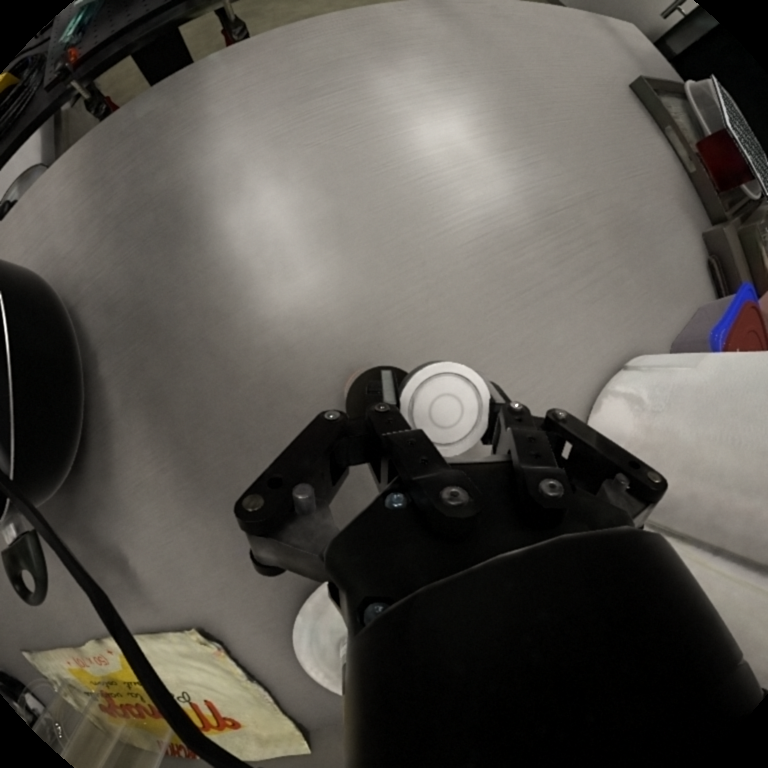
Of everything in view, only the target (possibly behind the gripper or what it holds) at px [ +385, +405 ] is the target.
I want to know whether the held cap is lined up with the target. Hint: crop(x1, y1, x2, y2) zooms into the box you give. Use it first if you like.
crop(330, 280, 560, 510)
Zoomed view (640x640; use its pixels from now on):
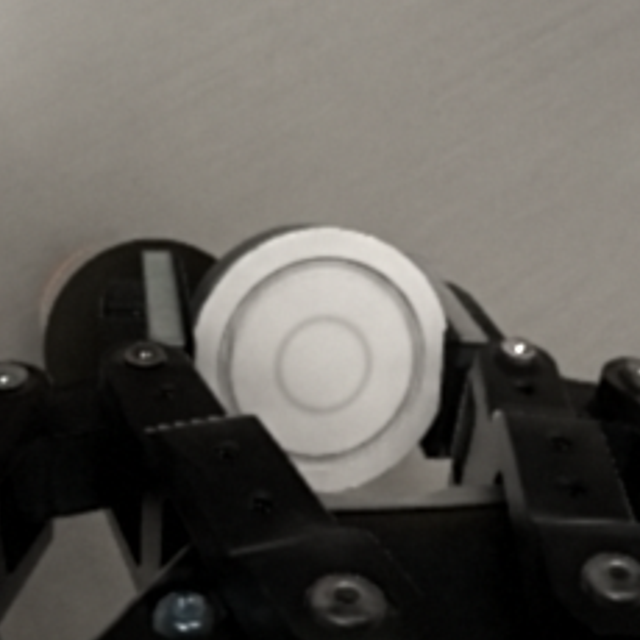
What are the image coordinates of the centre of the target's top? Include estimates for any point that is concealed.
(154, 349)
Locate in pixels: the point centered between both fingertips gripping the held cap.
(277, 297)
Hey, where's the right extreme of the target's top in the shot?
(262, 347)
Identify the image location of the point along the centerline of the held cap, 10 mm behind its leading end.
(319, 361)
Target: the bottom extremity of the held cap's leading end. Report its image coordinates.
(299, 469)
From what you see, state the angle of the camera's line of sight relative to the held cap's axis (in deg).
17 degrees
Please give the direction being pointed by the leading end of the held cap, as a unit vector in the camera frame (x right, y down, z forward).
[-0.07, -0.13, 0.99]
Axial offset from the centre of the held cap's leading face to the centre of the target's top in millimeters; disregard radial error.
Can't tell exactly from nearly end-on: about 20 to 38 mm. A side view would settle it.
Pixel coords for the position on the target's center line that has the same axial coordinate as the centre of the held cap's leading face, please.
(172, 365)
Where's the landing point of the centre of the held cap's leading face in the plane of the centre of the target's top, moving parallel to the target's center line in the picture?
(268, 335)
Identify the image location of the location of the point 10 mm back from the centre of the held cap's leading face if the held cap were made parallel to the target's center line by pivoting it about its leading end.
(322, 356)
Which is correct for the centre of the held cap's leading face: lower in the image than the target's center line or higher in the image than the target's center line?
higher
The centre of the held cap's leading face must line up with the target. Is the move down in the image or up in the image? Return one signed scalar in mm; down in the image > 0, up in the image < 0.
2.2
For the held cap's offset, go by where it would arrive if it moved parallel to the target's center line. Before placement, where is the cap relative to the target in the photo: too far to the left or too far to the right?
It's too far to the right.
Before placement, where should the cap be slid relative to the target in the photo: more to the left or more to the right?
It should be slid more to the left.
